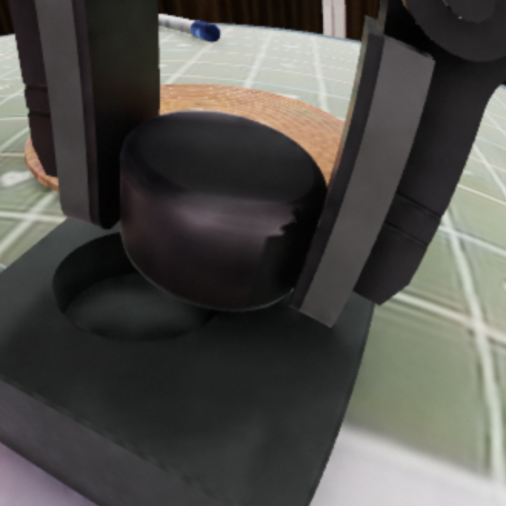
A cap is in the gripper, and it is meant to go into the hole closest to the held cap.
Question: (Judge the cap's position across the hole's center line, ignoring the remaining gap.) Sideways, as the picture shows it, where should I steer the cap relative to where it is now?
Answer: Further left

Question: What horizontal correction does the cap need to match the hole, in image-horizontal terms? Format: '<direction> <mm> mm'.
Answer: left 12 mm

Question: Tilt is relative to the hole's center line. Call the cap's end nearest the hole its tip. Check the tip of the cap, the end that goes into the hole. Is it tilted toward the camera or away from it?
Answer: Away from it

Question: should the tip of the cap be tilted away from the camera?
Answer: no

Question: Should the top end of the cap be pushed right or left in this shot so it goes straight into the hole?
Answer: Left.

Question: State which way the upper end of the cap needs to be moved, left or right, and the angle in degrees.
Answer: Left, 5.9 degrees

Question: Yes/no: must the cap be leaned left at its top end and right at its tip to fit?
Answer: yes
